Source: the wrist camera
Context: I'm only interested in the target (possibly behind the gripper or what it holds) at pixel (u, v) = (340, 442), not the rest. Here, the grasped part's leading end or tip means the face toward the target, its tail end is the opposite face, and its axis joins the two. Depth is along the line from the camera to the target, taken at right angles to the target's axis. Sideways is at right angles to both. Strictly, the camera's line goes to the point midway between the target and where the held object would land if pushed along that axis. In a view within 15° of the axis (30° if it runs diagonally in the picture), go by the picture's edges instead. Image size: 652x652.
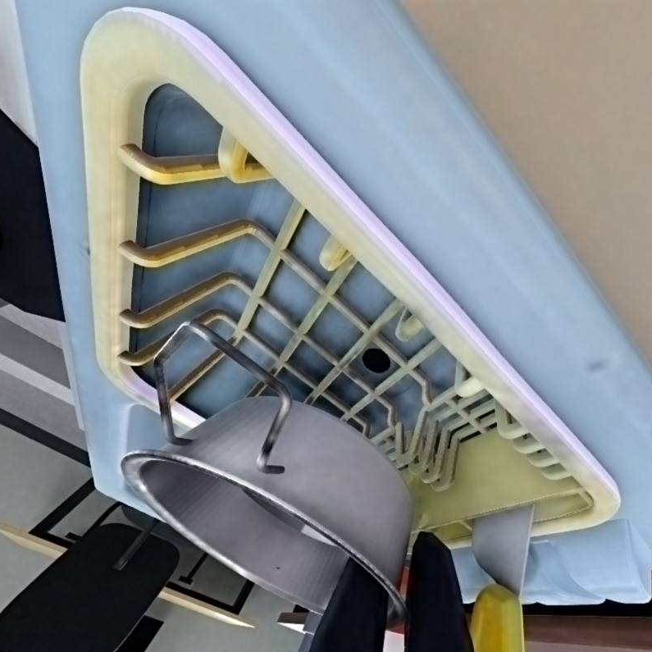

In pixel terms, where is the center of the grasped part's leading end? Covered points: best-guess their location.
(317, 475)
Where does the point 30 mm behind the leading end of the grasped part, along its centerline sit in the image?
(272, 544)
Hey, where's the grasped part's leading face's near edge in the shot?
(345, 417)
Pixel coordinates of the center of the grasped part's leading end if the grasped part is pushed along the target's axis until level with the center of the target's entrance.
(327, 456)
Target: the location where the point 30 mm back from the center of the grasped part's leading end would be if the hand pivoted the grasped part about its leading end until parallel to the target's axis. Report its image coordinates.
(281, 548)
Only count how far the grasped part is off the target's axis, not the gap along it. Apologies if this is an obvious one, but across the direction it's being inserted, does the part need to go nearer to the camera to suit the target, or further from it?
nearer
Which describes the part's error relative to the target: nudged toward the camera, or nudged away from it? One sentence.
It's nudged away from the camera.
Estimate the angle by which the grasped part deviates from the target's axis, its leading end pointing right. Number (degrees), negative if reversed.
7
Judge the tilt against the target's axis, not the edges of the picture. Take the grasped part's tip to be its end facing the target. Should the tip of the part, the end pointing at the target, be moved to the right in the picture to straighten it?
No
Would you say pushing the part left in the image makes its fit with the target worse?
Yes
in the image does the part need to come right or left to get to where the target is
right
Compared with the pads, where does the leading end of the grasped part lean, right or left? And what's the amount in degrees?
right, 13°
